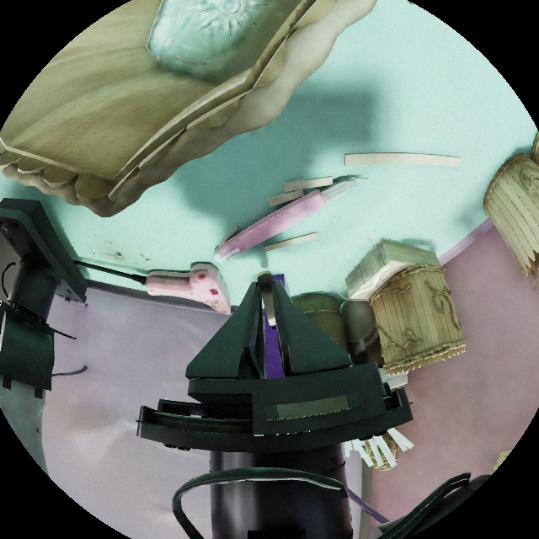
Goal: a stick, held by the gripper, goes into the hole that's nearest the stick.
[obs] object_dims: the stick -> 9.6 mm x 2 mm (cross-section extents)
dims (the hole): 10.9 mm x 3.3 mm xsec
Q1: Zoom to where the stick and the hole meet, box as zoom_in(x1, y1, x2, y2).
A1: zoom_in(220, 280, 320, 380)
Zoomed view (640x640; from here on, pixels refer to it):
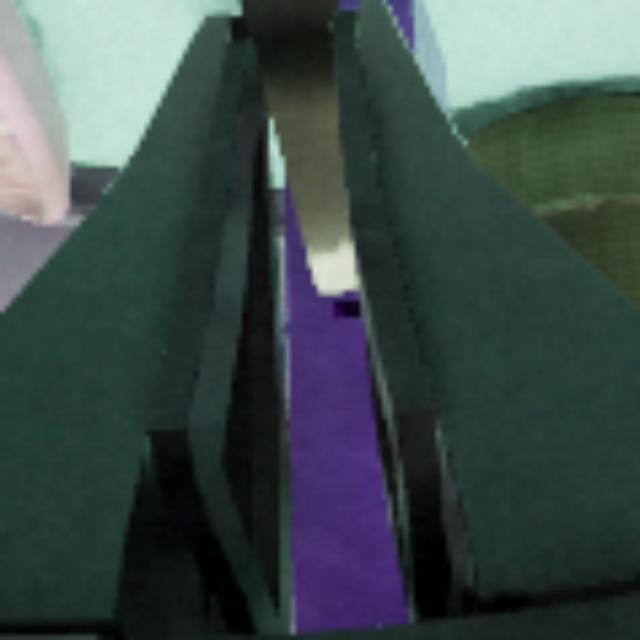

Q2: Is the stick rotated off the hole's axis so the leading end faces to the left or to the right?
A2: Left

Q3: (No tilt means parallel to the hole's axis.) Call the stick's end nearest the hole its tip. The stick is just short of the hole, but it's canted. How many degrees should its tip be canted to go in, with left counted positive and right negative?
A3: -9.2°

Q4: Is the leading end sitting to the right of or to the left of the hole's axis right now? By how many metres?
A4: 0.0002 m left

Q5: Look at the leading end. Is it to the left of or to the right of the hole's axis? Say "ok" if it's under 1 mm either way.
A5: ok

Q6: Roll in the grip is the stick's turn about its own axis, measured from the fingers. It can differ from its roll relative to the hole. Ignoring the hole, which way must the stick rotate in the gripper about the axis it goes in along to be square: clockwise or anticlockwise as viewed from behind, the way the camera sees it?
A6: clockwise

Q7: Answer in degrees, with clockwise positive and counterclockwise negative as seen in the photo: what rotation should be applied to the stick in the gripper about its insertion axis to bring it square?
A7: +10.0°

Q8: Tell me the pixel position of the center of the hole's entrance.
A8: (363, 307)

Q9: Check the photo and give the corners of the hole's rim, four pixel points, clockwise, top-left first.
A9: (333, 301), (392, 295), (393, 313), (333, 318)

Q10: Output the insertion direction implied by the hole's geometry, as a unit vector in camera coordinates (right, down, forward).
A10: [0.23, 0.51, 0.83]

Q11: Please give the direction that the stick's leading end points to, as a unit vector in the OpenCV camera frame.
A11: [0.07, 0.51, 0.86]

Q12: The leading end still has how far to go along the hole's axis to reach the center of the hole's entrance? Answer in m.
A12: Can't tell exactly from this far: probably 0.0060 to 0.0310 m. A closer look would help.

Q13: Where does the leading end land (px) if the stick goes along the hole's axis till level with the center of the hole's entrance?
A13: (362, 306)

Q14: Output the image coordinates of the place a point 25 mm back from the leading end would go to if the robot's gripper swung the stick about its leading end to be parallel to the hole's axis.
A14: (310, 240)
